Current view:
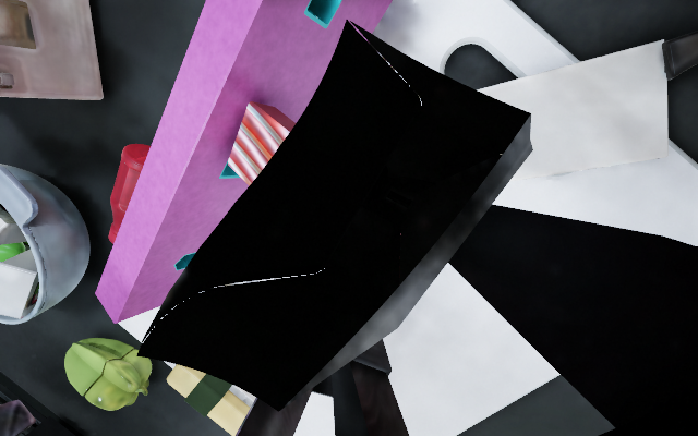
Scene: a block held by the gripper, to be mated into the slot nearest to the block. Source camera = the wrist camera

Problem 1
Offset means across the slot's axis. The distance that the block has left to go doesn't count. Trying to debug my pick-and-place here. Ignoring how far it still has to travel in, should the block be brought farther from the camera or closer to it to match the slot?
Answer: Farther

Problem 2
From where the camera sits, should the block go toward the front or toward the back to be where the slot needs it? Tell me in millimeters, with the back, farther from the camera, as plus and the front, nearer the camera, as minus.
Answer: +8.9 mm

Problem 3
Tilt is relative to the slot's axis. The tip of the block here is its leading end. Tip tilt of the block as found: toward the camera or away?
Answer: As found, the tip is tilted 9° away from the camera.
